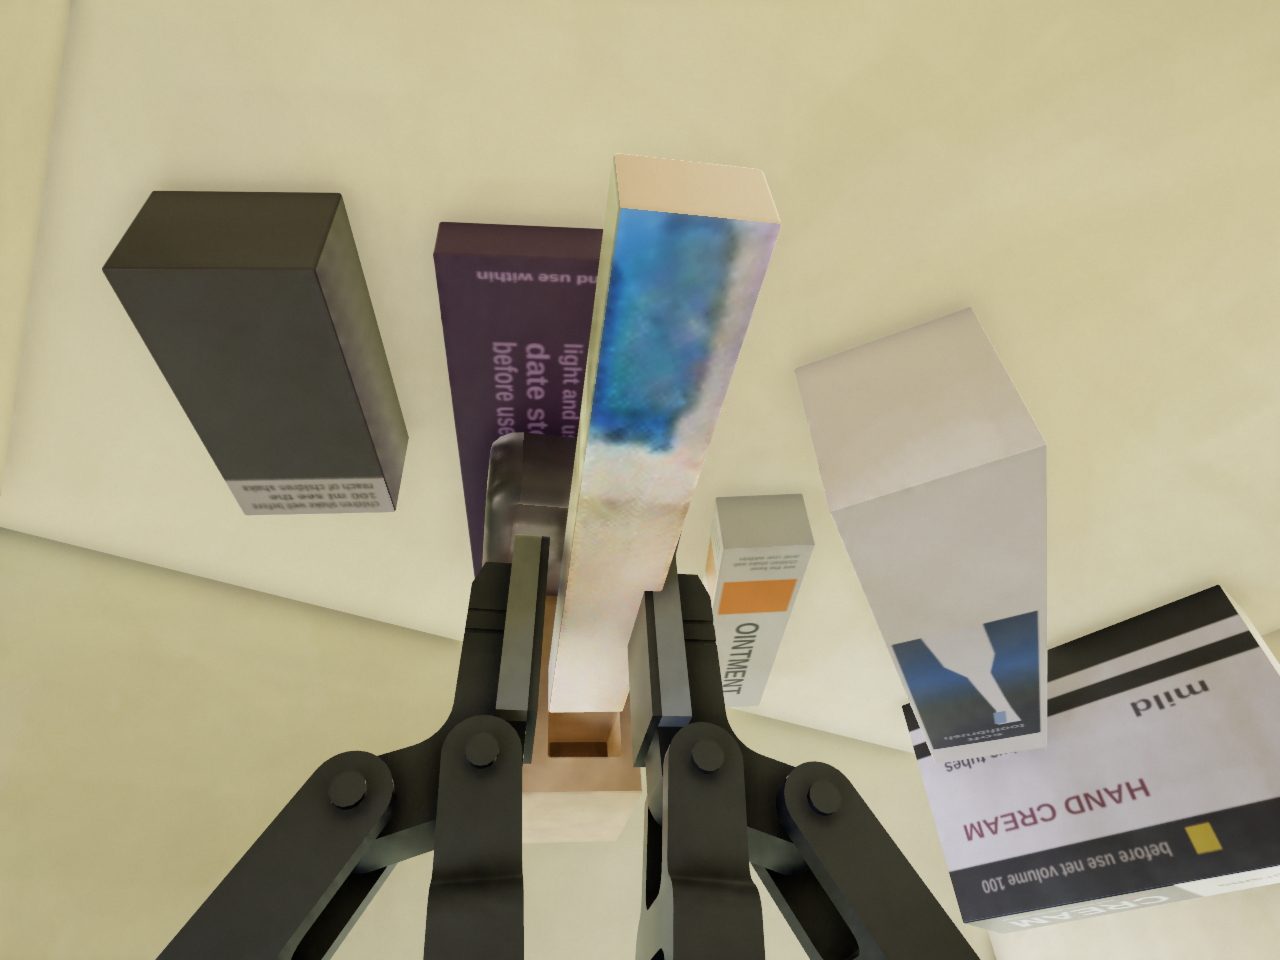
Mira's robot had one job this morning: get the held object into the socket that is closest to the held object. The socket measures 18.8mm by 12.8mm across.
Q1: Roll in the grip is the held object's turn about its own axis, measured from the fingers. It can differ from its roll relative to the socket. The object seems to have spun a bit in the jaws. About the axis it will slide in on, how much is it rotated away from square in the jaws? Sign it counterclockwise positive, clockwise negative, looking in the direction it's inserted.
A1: 2.7°
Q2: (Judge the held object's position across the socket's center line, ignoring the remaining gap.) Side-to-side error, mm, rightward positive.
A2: -3 mm
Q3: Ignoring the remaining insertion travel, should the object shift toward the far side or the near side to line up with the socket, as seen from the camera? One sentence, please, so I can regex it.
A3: It should shift toward the near side.
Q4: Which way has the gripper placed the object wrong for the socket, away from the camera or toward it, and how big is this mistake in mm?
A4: Away from the camera, 4 mm.
